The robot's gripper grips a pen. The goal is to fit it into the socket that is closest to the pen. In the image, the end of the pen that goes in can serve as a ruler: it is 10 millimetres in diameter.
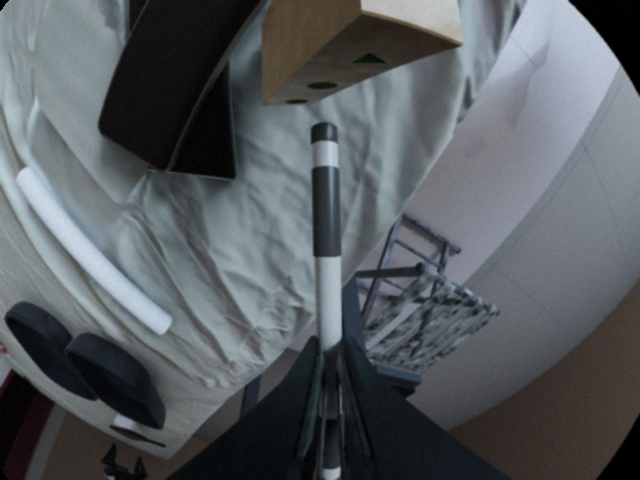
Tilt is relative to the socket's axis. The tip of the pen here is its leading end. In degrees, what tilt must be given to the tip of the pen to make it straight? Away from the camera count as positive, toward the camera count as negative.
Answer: -19°
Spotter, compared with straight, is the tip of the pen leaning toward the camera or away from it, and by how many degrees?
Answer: Away from the camera, 19°
